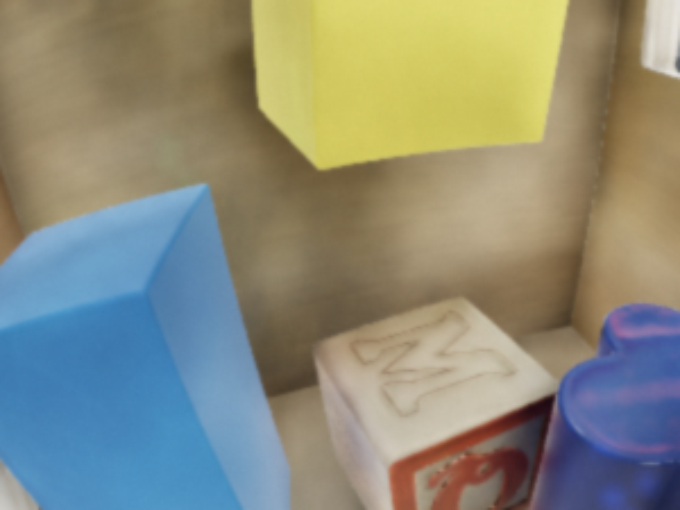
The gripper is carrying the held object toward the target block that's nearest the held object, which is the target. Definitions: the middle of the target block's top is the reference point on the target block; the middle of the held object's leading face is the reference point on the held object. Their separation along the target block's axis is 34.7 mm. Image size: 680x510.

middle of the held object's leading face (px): (389, 117)
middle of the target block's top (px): (432, 361)
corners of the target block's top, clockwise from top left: (309, 341), (462, 291), (571, 388), (388, 467)
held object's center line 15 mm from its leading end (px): (393, 14)
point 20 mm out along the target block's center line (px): (431, 244)
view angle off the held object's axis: 73°
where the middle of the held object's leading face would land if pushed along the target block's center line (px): (398, 320)

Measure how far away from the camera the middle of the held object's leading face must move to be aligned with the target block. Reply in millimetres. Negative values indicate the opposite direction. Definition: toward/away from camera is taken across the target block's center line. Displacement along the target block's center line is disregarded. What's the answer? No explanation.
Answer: -11.7

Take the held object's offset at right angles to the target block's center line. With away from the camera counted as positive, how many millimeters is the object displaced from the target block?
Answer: 11.7 mm

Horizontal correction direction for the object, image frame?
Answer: right

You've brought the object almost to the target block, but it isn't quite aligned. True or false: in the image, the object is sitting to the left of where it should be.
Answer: True

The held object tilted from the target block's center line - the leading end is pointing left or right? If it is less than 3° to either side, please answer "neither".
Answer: left

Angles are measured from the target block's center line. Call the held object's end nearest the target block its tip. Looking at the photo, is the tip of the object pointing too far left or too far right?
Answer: It's pointing too far left.

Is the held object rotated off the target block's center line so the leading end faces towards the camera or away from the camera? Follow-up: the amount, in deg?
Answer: away, 5°

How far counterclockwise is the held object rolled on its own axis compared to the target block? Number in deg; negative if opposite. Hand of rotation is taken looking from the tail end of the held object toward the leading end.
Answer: 0
